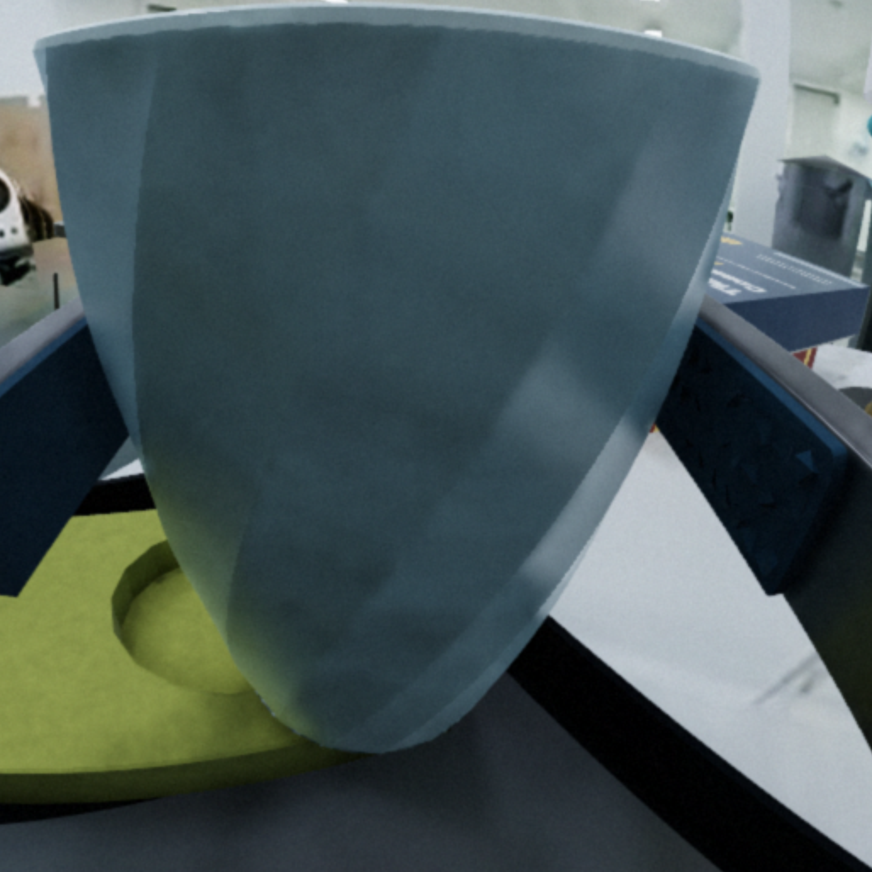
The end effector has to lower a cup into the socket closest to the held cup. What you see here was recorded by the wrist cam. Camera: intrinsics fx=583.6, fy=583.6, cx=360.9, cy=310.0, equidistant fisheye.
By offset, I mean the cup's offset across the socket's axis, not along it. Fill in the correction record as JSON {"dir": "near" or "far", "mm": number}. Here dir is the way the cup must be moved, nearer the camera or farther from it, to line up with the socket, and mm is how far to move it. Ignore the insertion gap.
{"dir": "far", "mm": 22.0}
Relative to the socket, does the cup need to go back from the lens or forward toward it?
Back from the lens, 22.0 mm.
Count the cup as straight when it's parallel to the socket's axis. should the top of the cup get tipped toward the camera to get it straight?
no
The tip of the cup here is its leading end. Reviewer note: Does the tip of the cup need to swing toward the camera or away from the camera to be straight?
The tip needs to swing 9° toward the camera.
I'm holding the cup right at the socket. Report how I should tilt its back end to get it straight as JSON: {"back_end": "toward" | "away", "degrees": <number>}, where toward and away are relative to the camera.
{"back_end": "away", "degrees": 9}
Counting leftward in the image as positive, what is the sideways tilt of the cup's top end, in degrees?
2°
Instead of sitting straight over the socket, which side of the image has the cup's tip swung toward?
Right
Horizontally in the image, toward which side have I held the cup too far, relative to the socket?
The right.
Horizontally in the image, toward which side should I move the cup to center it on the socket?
The left.
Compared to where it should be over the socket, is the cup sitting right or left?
right
